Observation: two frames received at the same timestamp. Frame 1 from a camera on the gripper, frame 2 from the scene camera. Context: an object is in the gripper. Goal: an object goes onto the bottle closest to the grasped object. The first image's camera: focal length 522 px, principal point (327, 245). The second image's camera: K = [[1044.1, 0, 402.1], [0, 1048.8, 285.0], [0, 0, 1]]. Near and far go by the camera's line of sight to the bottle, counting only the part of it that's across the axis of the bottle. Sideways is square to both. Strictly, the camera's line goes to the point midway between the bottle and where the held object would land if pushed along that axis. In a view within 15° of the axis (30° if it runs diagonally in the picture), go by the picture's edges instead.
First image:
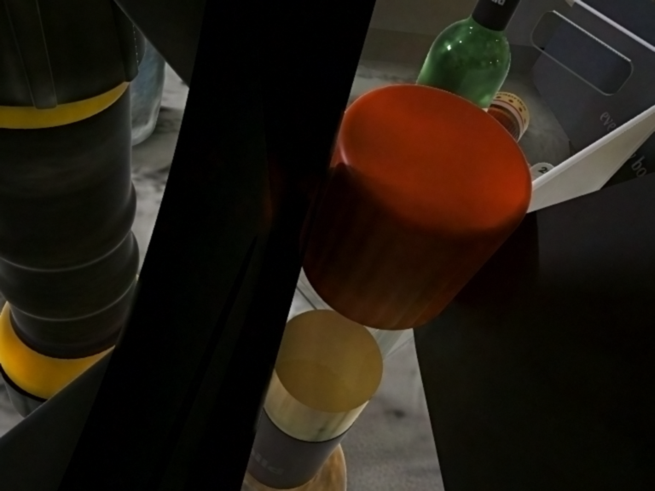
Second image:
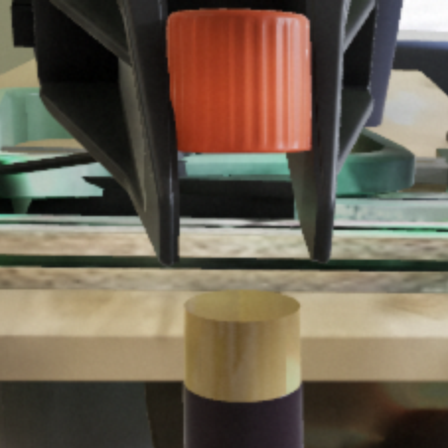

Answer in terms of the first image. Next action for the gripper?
Swing the object's rear end 2.2 degrees left and 4.8 degrees away from the camera, pivoting on its bottom. Shift the object 2.4 mm towards the camera. Then guide it straight on.
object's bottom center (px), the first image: (378, 255)
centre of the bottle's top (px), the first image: (329, 357)
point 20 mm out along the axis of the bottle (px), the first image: (360, 297)
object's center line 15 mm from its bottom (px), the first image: (417, 190)
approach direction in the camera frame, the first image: [-0.24, 0.62, 0.75]
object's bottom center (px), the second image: (241, 149)
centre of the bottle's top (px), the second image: (242, 304)
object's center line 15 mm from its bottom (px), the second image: (239, 58)
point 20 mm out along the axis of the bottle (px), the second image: (242, 192)
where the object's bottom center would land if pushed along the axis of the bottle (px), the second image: (242, 308)
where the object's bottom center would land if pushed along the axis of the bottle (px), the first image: (332, 346)
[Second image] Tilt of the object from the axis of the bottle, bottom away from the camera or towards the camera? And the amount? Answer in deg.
5.1 degrees towards
